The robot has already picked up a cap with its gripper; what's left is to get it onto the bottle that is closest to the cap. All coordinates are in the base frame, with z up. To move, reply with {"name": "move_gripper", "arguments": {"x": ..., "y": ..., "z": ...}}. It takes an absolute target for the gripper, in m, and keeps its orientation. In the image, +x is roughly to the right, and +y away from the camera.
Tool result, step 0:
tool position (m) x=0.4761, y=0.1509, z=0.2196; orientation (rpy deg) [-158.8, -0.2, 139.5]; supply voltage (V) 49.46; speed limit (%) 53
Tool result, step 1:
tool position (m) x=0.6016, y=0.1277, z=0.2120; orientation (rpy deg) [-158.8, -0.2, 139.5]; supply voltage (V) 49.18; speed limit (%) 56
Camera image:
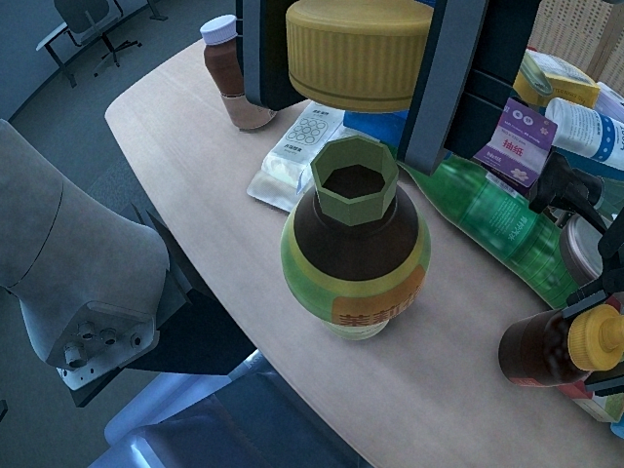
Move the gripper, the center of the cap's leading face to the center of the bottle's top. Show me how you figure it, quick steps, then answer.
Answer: Now at x=0.6016, y=0.1277, z=0.2120
Move by x=-0.0034, y=0.0003, z=-0.0312
x: 0.6016 - 0.0034 = 0.5982
y: 0.1277 + 0.0003 = 0.1280
z: 0.2120 - 0.0312 = 0.1808
So: {"name": "move_gripper", "arguments": {"x": 0.5982, "y": 0.1280, "z": 0.1808}}
